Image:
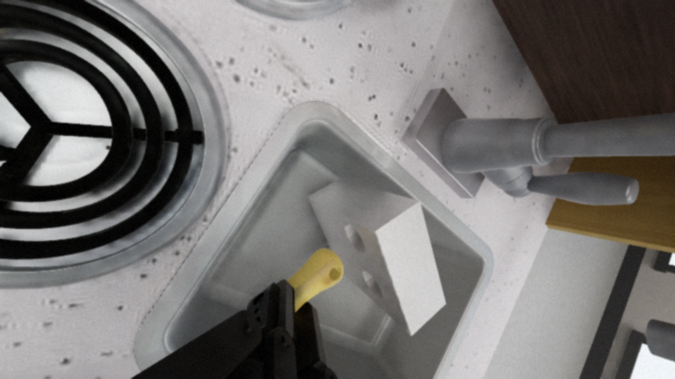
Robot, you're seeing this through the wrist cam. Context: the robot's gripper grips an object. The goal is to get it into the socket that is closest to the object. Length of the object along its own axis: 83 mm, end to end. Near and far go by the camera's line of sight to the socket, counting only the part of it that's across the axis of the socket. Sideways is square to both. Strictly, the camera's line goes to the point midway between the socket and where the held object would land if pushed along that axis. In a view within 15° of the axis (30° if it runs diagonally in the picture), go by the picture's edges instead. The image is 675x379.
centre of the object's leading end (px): (338,256)
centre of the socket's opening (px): (354,237)
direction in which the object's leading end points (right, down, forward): [0.77, -0.56, 0.30]
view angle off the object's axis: 82°
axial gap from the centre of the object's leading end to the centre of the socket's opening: 19.6 mm
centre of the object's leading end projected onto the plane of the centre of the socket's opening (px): (363,240)

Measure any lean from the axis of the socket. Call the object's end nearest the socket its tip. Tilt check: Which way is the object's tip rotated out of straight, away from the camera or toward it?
The tip is rotated 5° toward the camera.

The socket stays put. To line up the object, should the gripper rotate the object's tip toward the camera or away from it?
Rotate the tip 5° away from the camera.

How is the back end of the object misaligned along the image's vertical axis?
Tilted down

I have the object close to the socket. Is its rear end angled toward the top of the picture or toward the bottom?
Bottom

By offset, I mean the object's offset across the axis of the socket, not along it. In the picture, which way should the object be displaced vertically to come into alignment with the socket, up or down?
Up

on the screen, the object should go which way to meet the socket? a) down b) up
b

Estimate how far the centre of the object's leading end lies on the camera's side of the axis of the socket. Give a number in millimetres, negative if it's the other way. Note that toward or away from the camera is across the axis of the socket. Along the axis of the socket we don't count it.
12.7

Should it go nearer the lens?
No
